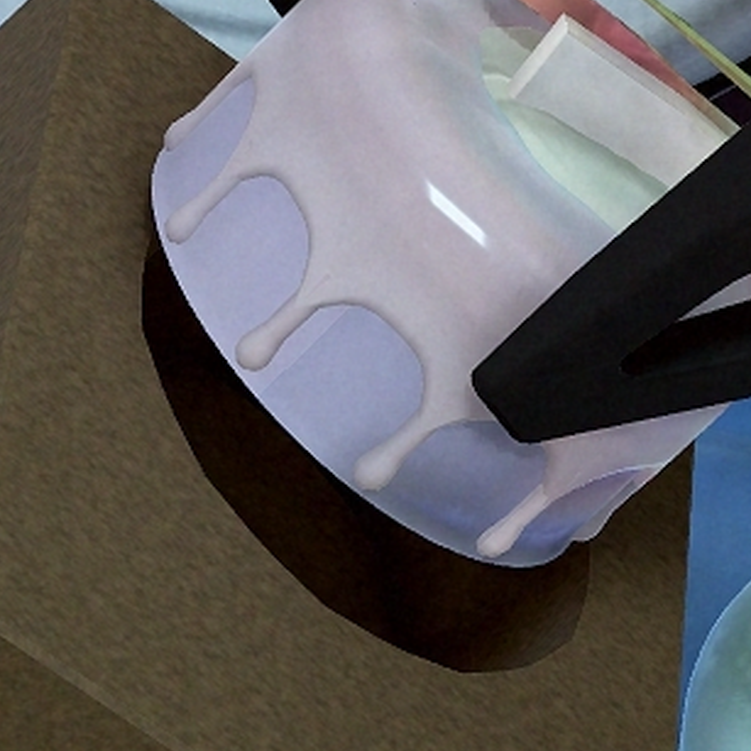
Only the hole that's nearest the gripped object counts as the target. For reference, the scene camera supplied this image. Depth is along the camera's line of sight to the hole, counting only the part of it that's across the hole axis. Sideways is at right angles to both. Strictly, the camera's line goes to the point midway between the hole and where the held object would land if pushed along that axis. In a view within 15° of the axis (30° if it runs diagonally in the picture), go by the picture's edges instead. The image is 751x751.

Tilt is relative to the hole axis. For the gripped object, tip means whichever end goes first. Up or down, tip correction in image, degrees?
Up 3°
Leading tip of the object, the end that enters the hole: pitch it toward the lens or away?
Away
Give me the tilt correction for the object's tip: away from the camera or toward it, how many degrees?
Away from the camera, 8°
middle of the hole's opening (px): [370, 421]
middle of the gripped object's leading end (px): [367, 345]
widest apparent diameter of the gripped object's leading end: 570 px
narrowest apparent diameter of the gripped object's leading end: 228 px
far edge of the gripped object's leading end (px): [454, 275]
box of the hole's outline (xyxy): [142, 178, 589, 671]
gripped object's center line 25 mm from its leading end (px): [510, 206]
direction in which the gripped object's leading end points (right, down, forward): [-0.66, 0.64, 0.39]
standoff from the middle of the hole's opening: 5 mm
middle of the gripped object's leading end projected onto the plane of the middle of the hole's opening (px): [340, 368]
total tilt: 8 deg
